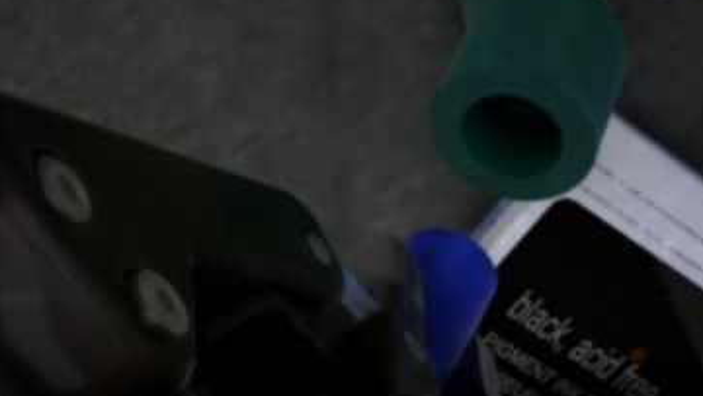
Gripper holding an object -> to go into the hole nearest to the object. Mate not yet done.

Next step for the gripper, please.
Tilt the object's tail end 5 degrees right and 4 degrees away from the camera, pivoting on its leading end. Move the object 1.1 mm right and 8.7 mm toward the camera. Then slide it straight in.
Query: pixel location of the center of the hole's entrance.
(510, 137)
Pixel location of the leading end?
(448, 268)
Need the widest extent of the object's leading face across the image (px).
103 px
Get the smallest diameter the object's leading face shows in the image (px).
72 px
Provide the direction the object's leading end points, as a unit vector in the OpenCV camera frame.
[0.40, -0.66, 0.64]
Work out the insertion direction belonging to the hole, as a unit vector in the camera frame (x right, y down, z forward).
[0.34, -0.73, 0.59]
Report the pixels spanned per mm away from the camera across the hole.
4.4
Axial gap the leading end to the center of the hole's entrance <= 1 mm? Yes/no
No
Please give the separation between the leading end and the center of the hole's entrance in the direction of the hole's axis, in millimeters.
25.1 mm
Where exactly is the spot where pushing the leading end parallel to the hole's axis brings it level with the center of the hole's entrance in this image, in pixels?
(490, 168)
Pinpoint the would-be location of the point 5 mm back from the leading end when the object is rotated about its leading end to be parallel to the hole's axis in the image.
(439, 289)
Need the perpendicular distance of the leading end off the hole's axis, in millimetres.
8.8 mm
